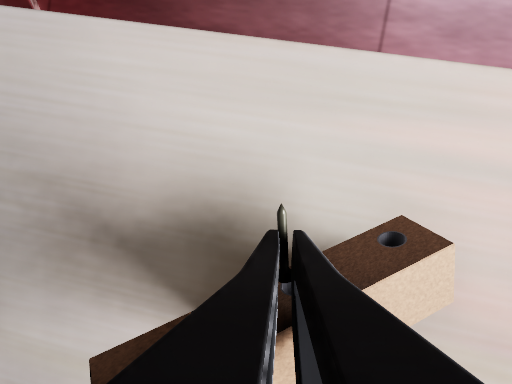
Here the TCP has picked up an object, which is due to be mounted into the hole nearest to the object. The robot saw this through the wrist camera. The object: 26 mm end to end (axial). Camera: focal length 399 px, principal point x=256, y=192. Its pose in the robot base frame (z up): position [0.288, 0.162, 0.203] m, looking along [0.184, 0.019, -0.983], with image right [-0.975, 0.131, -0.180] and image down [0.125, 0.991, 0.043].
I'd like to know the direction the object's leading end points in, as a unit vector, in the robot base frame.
[0.13, 0.89, -0.44]
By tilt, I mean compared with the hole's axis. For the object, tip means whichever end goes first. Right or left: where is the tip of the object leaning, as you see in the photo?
left
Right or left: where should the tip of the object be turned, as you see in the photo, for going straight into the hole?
right
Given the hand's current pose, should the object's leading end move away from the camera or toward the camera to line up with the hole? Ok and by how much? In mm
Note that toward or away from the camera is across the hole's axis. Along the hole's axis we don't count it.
away, 3.5 mm
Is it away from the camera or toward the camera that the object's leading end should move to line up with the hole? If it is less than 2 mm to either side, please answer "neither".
away
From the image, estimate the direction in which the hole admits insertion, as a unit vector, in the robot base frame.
[0.00, 0.90, -0.43]
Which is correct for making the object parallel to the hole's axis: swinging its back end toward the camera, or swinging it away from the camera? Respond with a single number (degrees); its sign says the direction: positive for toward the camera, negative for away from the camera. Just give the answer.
-1.7
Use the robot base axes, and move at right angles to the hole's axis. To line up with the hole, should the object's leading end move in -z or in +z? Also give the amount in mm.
-z, 3.6 mm
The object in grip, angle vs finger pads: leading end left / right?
right
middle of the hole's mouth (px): x=295, y=285
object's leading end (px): x=284, y=276
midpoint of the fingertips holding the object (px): x=285, y=247
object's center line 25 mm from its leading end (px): x=281, y=204
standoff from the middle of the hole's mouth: 7.0 mm
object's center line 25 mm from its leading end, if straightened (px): x=269, y=205
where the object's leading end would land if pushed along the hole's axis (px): x=288, y=294
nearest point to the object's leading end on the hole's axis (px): x=292, y=267
